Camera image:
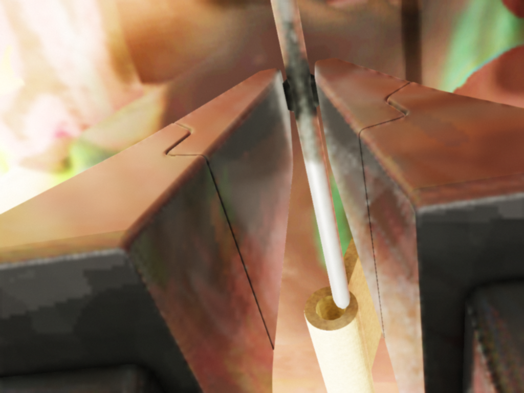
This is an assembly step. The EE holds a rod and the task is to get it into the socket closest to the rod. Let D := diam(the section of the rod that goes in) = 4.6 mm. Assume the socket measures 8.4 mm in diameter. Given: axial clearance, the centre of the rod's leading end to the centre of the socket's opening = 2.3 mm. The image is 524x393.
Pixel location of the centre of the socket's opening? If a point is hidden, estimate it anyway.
[330, 307]

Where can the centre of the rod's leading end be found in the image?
[343, 306]

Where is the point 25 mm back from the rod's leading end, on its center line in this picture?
[330, 242]

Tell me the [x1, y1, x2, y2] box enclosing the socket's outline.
[315, 295, 346, 320]

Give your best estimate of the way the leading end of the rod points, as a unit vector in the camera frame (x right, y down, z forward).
[0.21, 0.74, 0.64]

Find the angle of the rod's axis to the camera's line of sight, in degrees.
37.8

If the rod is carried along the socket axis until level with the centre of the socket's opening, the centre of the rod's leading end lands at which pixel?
[344, 311]

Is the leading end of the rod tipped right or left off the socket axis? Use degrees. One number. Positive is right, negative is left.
-0.9

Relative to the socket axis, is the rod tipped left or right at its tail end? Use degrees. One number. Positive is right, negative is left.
0.9

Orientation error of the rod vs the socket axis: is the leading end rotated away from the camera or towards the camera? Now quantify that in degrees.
0.9° towards

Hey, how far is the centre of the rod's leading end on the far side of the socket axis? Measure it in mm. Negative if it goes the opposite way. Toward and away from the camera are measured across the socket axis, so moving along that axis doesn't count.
-2.2

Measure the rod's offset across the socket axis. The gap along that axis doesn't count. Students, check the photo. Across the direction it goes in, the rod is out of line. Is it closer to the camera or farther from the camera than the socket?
Closer
